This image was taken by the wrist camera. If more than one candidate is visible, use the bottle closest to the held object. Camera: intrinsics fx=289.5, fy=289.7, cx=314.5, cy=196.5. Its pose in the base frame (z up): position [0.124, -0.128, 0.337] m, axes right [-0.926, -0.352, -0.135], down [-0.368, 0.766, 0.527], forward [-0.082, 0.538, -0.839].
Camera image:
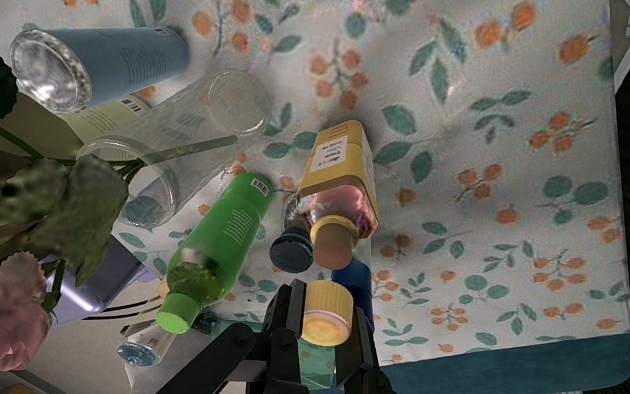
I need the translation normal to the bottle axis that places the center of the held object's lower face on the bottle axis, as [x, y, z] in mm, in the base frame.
[0.6, -3.3, 0.0]

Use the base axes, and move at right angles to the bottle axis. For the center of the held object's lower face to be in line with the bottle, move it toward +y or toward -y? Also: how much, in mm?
-y, 3.3 mm

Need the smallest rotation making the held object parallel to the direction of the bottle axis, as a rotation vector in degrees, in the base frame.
[1, -1, 0]

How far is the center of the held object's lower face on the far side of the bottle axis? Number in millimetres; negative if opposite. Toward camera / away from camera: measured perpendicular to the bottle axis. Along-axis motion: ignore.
3.3

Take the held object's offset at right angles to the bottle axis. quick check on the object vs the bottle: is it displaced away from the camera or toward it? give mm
away from the camera, 3.3 mm
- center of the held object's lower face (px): [326, 298]
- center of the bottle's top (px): [332, 255]
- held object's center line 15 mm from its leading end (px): [322, 322]
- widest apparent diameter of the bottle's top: 40 px
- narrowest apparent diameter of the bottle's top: 29 px
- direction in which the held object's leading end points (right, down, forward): [0.16, -0.53, 0.83]
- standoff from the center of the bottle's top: 31.7 mm
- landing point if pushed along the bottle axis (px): [330, 259]
